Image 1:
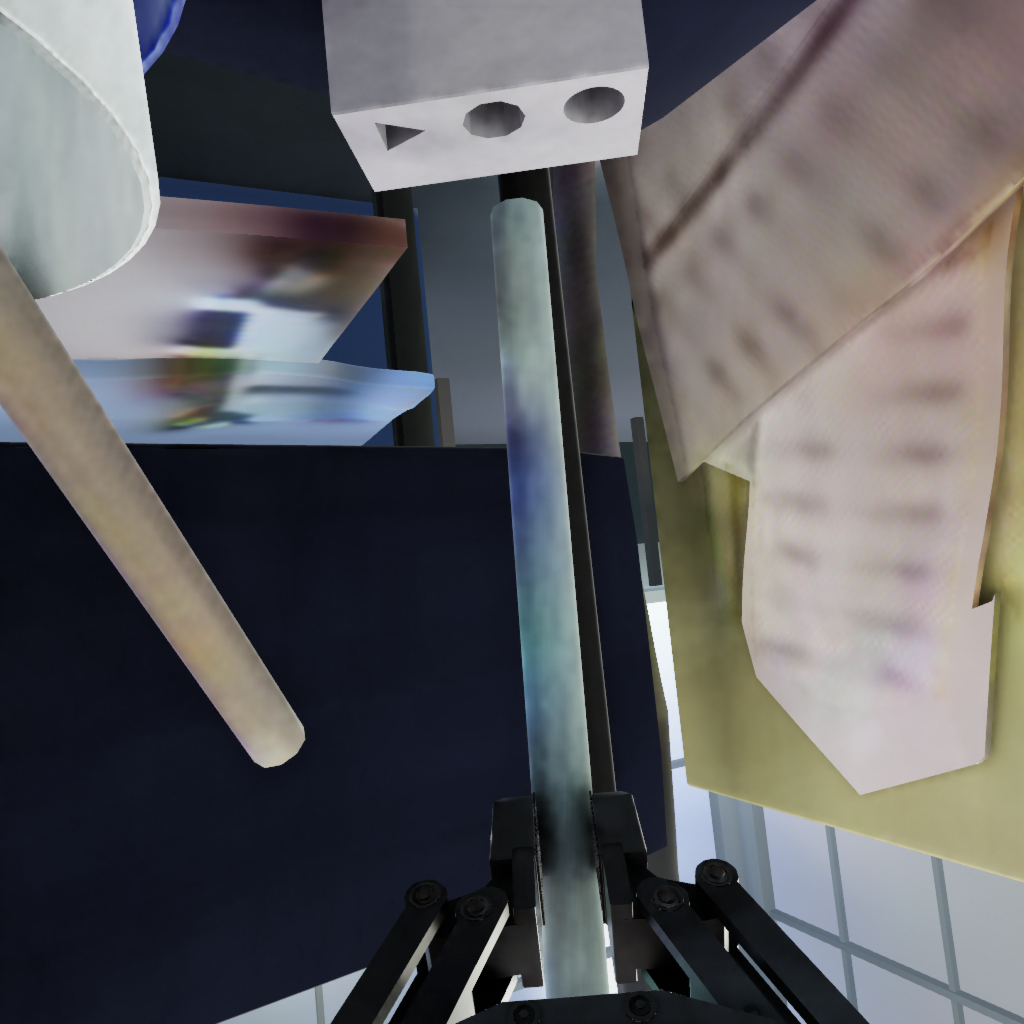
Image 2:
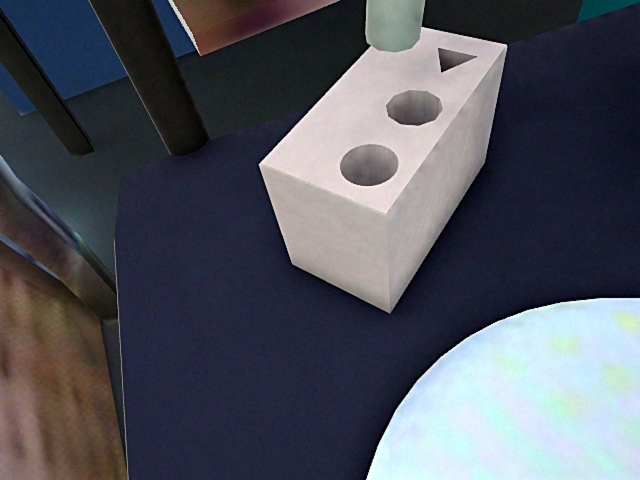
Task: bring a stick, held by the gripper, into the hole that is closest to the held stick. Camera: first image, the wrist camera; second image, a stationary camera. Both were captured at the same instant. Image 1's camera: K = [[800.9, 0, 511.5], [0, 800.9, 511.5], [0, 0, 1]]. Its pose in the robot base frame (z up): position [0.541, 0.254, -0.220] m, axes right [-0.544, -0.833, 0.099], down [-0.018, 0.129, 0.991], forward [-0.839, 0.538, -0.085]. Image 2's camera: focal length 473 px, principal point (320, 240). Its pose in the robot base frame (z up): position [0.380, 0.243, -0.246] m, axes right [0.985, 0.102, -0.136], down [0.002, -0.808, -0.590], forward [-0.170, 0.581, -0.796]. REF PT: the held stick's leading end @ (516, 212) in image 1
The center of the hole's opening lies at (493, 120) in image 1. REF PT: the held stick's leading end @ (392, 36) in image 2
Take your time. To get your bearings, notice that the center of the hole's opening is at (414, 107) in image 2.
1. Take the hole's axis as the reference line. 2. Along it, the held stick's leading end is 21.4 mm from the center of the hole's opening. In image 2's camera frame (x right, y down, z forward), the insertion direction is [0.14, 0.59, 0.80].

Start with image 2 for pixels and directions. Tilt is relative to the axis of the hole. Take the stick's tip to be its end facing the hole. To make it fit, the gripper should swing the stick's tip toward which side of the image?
Right
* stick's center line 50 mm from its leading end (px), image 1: (531, 408)
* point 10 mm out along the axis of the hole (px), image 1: (498, 160)
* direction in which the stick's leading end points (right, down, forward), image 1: [-0.07, -0.98, 0.18]
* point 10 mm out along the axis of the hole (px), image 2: (414, 75)
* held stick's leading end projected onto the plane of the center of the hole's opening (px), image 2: (393, 109)
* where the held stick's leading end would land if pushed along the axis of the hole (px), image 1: (507, 129)

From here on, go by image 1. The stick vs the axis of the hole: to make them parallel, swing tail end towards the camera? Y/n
no
